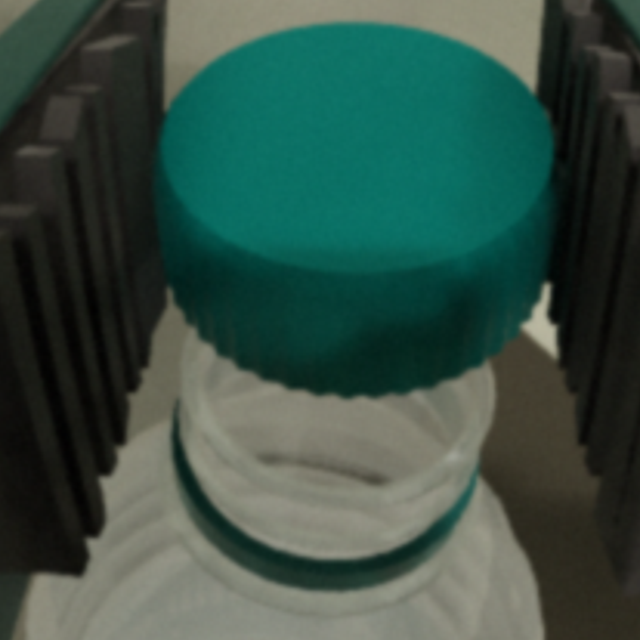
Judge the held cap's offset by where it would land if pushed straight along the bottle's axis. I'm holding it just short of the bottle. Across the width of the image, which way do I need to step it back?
To the right.
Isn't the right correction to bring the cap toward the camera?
Yes
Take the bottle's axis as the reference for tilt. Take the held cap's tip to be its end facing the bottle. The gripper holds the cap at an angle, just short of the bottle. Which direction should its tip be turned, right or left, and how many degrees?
Left, 7 degrees
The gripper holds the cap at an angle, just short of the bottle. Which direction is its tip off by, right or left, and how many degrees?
Right, 7 degrees
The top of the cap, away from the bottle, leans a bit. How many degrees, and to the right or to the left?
7° to the left
